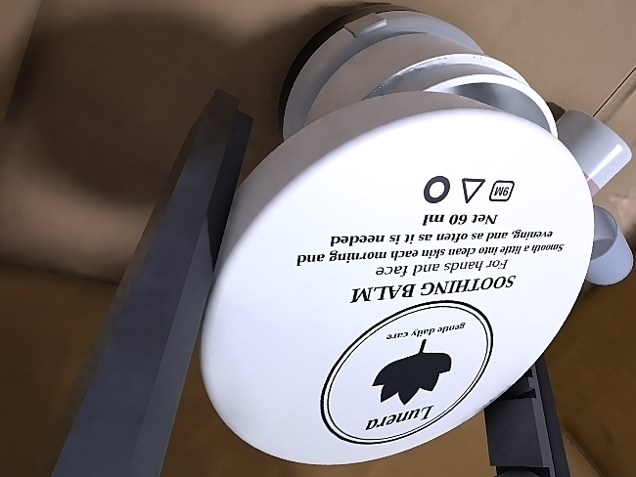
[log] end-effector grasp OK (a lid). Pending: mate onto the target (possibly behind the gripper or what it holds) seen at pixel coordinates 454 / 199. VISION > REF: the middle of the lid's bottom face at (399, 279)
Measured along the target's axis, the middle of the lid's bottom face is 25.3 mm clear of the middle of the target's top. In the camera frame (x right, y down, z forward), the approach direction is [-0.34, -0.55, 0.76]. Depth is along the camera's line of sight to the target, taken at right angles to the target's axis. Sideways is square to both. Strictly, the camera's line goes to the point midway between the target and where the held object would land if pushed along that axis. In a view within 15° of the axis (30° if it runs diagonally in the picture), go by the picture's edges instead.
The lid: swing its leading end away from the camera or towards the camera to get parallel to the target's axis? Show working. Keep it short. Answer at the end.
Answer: Leading end at (399, 279)
10 mm back along its center line: (424, 313)
If it were straight, that would be at (422, 319)
The difference has a component of 3.1 px towards the camera
At about 3.44 px/mm, that's 3.1 / 3.44 = 0.9 mm
Its back end leans asin(0.9 / 10) = 5° that way, so its leading end points away from the camera
So: Towards
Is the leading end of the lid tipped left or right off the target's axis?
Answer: Left
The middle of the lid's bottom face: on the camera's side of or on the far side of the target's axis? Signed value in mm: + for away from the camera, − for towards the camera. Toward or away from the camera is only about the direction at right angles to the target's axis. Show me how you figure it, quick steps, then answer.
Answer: Leading end at (399, 279), target at (454, 199)
Gap along the axis ≈ 25.3 mm
Pushed straight on, it lands at (357, 205)
Its miss has a component of 52.5 px towards the camera
Scale that way ≈ 2.95 px/mm
Offset = 52.5 / 2.95 = 17.8 mm
So: -17.8
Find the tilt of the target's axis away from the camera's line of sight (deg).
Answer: 46°
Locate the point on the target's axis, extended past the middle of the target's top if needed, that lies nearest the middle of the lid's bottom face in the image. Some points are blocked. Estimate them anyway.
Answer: (513, 262)
